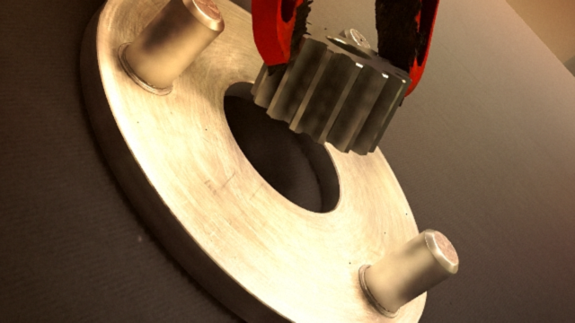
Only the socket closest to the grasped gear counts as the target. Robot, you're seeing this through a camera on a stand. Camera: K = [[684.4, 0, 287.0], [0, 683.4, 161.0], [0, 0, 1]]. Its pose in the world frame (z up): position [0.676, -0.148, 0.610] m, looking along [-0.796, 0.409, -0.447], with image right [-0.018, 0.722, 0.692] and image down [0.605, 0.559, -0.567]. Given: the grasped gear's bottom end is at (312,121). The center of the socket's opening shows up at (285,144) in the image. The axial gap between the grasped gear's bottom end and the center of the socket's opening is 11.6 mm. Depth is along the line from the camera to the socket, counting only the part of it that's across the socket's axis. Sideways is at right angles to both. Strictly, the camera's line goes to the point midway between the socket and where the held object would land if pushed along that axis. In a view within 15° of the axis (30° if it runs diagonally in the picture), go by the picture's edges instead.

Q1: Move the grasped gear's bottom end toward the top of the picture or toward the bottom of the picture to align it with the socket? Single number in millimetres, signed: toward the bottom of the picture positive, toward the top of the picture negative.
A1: 0.2
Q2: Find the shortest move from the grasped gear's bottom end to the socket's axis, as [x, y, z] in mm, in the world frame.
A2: [1.3, -0.4, 0.0]
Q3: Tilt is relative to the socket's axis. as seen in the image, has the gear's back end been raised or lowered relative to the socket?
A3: it's been raised.
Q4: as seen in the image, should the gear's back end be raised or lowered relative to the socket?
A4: it should be lowered.
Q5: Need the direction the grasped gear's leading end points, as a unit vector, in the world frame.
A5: [0.27, 0.30, -0.92]
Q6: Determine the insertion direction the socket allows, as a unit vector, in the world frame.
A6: [0.00, 0.00, -1.00]
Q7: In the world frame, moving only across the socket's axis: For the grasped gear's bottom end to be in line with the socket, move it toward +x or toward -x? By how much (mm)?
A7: 1.3 mm +x
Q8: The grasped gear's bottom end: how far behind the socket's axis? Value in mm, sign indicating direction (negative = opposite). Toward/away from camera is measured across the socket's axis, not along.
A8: 1.3
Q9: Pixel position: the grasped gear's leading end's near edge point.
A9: (293,132)
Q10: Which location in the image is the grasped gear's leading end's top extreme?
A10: (253,89)
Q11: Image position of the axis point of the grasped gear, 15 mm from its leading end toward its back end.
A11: (333,78)
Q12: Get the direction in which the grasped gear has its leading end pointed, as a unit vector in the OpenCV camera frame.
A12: [-0.42, 0.85, 0.32]
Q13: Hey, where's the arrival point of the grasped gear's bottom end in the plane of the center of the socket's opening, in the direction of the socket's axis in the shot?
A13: (286,142)
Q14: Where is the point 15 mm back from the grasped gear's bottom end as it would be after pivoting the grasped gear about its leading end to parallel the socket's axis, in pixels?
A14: (347,91)
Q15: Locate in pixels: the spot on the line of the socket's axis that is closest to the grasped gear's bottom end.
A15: (311,122)
